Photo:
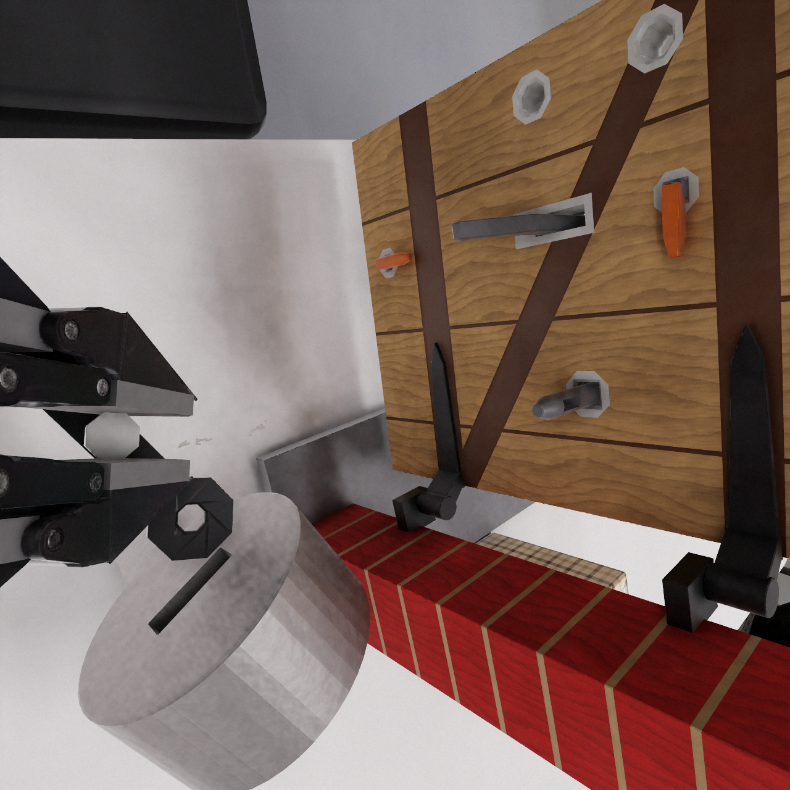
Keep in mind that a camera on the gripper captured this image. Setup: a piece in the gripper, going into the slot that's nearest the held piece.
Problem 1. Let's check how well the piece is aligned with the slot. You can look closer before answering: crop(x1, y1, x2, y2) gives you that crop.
crop(0, 370, 380, 750)
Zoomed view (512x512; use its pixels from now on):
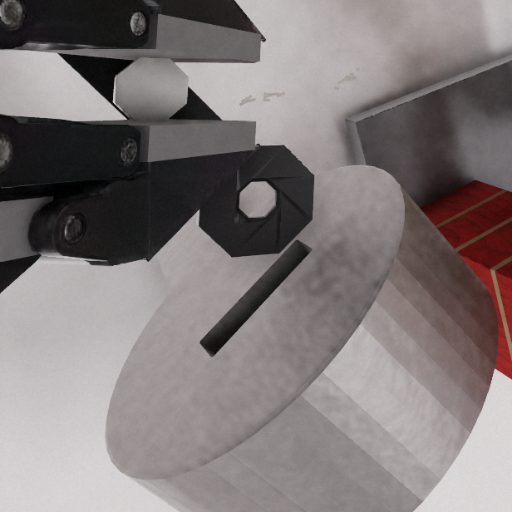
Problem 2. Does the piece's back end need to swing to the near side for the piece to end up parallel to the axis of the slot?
yes
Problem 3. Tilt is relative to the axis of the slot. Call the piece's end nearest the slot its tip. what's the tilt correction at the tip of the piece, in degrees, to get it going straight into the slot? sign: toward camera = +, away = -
-11°
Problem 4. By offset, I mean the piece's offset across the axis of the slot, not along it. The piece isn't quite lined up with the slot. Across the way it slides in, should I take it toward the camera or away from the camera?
away
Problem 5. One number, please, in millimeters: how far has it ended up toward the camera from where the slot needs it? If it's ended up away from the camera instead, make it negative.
+1.0 mm
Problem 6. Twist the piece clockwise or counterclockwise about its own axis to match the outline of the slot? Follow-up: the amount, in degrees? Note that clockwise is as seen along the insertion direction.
counterclockwise, 3 deg
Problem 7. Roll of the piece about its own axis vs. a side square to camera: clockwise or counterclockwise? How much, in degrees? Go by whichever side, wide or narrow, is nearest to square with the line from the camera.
counterclockwise, 3 deg
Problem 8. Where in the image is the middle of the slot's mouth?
(257, 294)
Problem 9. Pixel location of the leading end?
(294, 234)
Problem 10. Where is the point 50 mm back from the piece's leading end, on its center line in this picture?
(142, 87)
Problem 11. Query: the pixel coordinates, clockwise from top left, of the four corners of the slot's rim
(296, 239), (313, 249), (211, 358), (198, 342)
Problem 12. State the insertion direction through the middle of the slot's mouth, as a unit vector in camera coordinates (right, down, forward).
[0.49, 0.76, 0.43]
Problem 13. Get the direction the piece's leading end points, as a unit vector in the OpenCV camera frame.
[0.60, 0.75, 0.28]
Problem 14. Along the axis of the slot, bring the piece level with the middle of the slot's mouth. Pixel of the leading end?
(306, 247)
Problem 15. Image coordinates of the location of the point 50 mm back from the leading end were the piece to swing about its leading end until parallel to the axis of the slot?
(149, 88)
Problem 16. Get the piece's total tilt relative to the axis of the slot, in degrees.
11 deg
